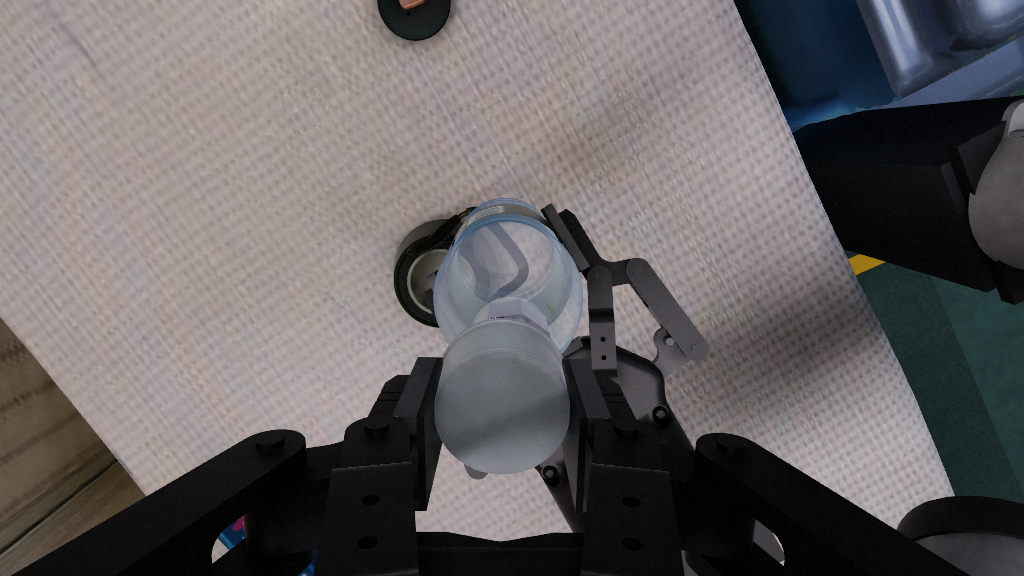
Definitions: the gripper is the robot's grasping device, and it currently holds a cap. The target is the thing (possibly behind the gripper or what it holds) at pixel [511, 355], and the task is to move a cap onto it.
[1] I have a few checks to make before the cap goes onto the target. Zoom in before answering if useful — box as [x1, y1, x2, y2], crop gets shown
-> [350, 270, 580, 500]
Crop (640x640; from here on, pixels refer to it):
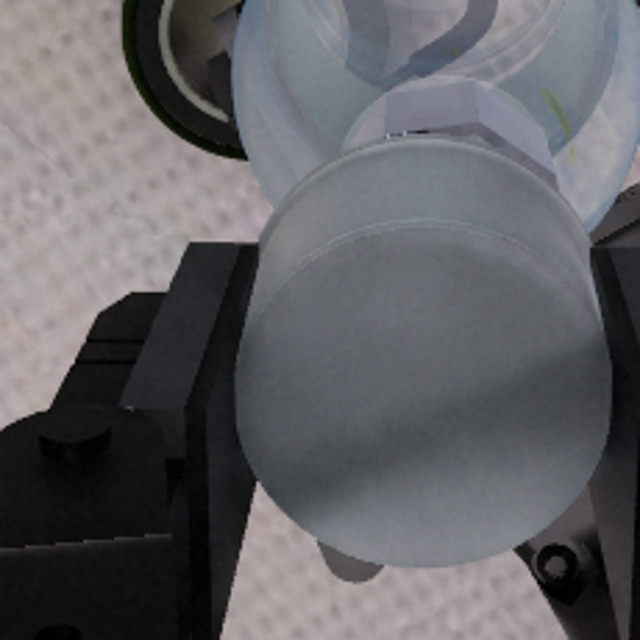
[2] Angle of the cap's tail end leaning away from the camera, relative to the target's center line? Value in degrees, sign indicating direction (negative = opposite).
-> +1
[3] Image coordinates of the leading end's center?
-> [424, 301]
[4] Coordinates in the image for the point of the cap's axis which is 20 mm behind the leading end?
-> [423, 396]
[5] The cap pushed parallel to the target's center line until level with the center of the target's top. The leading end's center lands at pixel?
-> [424, 224]
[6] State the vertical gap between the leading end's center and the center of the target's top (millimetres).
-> 21.5 mm
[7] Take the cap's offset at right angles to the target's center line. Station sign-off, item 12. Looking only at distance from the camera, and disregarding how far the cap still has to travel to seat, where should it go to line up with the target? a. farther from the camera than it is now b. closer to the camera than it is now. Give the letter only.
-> a
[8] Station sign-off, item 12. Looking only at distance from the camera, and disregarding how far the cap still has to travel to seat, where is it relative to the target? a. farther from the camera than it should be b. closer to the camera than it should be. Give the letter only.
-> b
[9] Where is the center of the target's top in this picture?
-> [449, 238]
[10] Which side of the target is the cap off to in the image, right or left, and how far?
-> Left, 2.7 mm
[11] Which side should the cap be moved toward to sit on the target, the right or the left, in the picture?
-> right
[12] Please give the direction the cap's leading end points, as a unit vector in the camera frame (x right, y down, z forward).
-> [-0.01, -0.25, 0.97]
